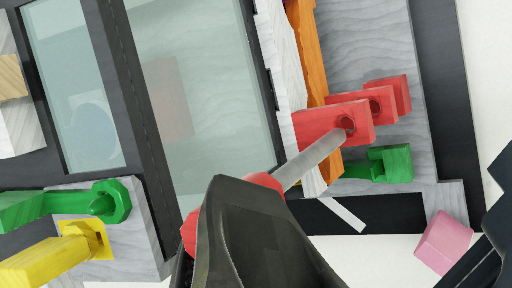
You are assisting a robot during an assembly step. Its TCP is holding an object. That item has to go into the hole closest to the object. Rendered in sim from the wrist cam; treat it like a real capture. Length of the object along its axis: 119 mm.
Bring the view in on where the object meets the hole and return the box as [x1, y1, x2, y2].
[290, 80, 390, 180]
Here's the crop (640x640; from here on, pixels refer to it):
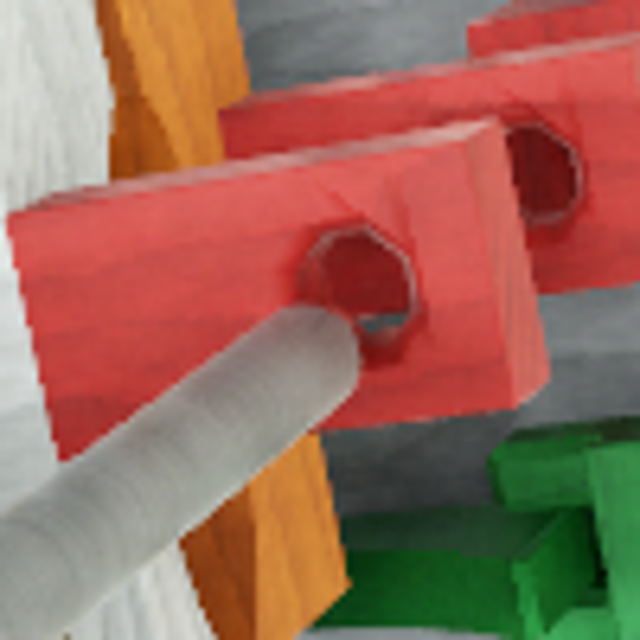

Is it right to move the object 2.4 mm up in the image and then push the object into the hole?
Yes. It's already straight, so go ahead.

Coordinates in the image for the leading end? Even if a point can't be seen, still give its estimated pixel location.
[333, 337]

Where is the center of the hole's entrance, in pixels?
[347, 295]

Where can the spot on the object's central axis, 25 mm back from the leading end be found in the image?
[214, 430]

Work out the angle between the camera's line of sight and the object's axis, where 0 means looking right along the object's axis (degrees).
23.5

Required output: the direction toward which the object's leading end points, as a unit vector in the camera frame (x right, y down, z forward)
[0.46, -0.27, 0.85]

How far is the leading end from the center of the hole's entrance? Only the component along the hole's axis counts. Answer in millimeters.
2.9 mm

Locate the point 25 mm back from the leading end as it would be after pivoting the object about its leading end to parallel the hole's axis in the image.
[208, 426]

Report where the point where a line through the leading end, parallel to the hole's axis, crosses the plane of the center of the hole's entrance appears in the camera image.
[346, 328]
